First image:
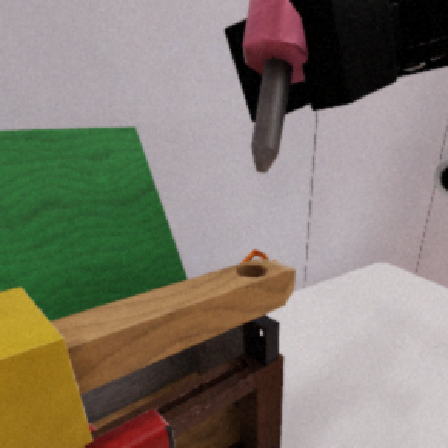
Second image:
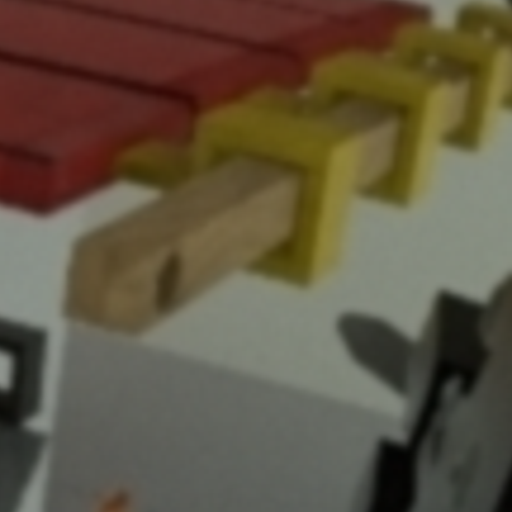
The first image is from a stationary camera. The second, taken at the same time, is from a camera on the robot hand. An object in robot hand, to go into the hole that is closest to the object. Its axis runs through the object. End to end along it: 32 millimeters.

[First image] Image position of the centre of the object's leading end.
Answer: [261, 172]
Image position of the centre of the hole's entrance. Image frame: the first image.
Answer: [251, 270]
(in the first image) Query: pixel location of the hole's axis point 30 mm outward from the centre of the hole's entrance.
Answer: [249, 111]
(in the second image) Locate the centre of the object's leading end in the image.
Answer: [341, 319]
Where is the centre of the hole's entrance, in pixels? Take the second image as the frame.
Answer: [168, 283]
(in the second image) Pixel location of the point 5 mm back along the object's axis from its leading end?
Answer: [375, 345]
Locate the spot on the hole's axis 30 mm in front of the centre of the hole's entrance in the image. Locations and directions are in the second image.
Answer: [433, 353]
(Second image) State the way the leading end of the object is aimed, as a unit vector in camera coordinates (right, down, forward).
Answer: [-0.72, -0.54, 0.43]
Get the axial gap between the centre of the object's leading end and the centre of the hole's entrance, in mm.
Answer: 20.0 mm
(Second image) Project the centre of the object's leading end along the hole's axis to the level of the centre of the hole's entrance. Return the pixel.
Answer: [164, 273]
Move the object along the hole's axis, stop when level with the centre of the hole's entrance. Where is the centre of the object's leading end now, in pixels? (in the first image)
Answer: [261, 271]
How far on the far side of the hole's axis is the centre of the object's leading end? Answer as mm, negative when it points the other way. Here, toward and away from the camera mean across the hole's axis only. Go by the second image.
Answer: -1.8
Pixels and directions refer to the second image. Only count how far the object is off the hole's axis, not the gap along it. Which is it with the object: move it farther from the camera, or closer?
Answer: Move it farther from the camera, 1.8 mm.
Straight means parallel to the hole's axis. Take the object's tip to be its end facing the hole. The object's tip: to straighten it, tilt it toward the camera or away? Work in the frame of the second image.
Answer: Toward, by 18°.
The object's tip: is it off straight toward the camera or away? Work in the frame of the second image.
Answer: Away, by 18°.
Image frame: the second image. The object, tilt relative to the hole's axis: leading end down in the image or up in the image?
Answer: up
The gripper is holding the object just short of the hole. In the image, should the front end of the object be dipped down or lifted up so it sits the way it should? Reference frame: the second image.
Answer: down
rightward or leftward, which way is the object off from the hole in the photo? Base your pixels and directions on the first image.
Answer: rightward
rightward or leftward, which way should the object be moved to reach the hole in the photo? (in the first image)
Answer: leftward
